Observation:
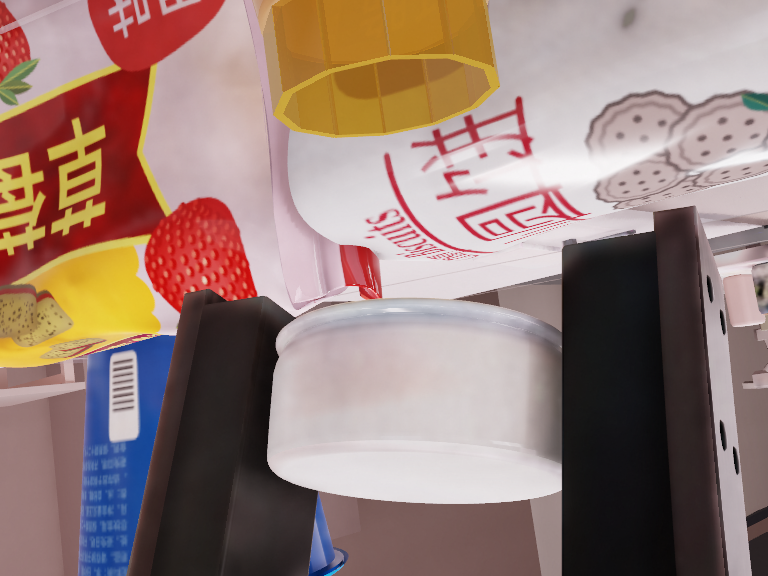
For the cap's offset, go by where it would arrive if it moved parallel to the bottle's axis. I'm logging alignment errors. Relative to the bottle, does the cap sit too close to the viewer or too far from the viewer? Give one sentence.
It sits too close to the viewer.
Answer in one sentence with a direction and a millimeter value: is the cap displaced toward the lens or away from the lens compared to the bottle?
It is displaced 6 mm toward the lens.
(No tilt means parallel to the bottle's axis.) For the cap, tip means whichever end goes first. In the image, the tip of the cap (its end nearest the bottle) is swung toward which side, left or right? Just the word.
right
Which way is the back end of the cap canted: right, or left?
It's canted left.
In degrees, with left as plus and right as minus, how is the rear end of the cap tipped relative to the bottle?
+10°
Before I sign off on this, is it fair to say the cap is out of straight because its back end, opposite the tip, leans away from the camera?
No
